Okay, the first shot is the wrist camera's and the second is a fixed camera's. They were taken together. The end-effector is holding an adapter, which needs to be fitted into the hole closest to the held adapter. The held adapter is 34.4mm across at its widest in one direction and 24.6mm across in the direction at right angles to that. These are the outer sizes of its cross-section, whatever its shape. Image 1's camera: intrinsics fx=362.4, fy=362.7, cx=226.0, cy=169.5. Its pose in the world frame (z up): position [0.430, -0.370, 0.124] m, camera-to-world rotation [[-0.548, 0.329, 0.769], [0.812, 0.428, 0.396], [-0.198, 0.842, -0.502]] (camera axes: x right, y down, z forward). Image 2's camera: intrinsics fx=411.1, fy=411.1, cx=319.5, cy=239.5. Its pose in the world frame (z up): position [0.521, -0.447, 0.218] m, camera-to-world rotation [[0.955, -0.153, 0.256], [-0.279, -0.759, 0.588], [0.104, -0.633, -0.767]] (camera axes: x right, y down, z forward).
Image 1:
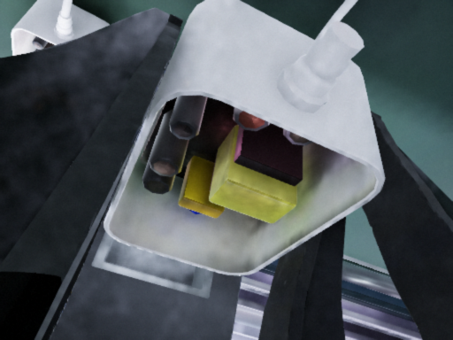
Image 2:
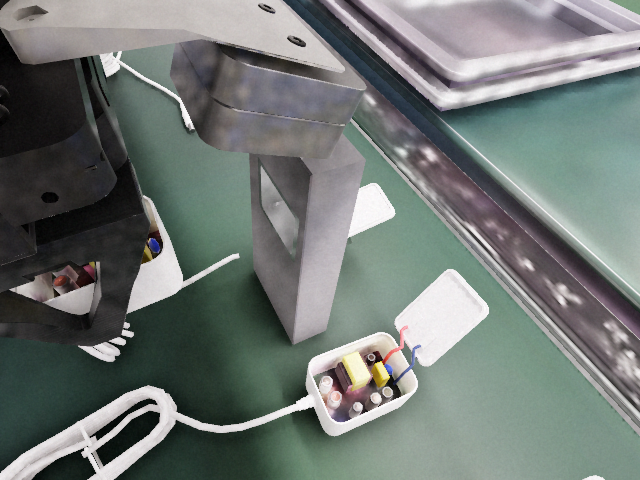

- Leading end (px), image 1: [185, 213]
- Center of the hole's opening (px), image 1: [164, 241]
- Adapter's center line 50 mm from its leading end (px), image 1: [305, 60]
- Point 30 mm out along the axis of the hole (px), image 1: [187, 215]
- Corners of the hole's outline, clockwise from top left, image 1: [128, 194], [216, 223], [201, 289], [103, 261]
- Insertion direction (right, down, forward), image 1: [-0.37, 0.41, 0.83]
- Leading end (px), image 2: [169, 240]
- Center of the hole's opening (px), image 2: [276, 211]
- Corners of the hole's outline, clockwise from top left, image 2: [260, 164], [295, 218], [292, 257], [261, 205]
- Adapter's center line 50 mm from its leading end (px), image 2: [30, 292]
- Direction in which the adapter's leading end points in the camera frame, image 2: [0.90, -0.37, 0.25]
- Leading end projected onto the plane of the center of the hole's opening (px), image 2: [280, 207]
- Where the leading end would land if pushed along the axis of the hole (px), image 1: [148, 255]
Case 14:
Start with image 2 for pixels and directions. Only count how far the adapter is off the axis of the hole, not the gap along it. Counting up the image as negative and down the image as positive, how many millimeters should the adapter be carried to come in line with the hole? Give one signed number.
+1.1 mm
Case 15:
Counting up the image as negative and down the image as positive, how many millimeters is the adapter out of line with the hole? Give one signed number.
-1.1 mm
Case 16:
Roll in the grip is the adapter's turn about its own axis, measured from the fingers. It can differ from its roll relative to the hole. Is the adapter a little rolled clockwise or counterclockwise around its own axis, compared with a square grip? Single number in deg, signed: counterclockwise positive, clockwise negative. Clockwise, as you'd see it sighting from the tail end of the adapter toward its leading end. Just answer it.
0.0
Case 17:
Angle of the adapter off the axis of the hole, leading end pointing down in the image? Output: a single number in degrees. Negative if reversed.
-4.0
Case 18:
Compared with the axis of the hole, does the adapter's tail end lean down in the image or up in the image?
Down
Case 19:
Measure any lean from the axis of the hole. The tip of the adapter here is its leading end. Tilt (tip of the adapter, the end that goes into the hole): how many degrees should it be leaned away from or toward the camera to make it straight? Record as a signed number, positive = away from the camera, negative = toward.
7.0°
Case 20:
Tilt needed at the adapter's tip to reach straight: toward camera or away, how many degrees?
Away, 7.0°
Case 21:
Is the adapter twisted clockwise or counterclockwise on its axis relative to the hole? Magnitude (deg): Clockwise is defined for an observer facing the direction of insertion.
Counterclockwise, 0.5°
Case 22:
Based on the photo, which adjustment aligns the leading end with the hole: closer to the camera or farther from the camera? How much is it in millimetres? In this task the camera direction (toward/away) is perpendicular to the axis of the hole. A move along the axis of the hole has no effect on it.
Farther, 7.5 mm
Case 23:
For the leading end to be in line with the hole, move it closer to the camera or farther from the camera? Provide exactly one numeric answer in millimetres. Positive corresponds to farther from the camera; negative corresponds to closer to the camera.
+7.5
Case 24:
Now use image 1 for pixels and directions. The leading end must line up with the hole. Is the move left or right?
Right
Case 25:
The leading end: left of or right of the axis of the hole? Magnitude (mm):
Left, 5.3 mm
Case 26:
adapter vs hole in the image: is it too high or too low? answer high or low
low
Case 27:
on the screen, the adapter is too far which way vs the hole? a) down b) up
a
